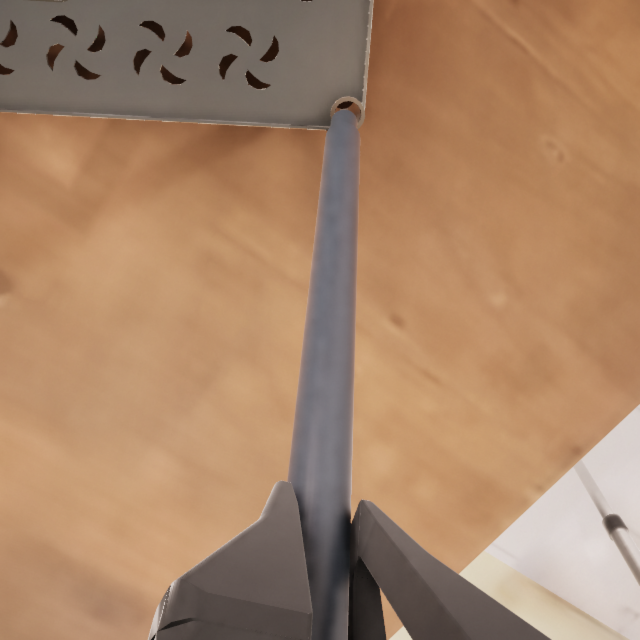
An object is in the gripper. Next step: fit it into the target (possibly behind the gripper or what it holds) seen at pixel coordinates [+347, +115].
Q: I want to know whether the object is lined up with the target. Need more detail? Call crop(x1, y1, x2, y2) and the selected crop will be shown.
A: crop(300, 80, 400, 180)
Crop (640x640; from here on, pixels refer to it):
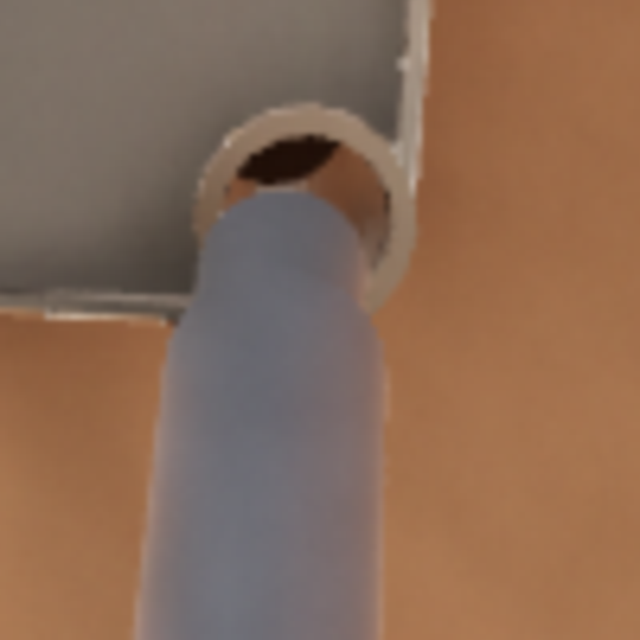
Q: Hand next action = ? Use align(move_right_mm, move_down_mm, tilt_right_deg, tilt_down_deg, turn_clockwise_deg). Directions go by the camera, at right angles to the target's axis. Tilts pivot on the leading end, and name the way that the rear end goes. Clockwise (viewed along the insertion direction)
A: align(2.0, -2.4, 4, -13, 0)
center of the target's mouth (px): (306, 224)
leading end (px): (282, 271)
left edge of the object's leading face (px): (197, 269)
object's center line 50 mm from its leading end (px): (261, 583)
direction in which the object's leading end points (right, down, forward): [0.05, -0.62, 0.79]
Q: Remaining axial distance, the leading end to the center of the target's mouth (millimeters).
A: Can't tell exactly from nearly end-on: about 0 to 33 mm. A side view would help.
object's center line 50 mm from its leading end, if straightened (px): (316, 412)
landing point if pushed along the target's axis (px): (279, 257)
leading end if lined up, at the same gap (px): (309, 238)
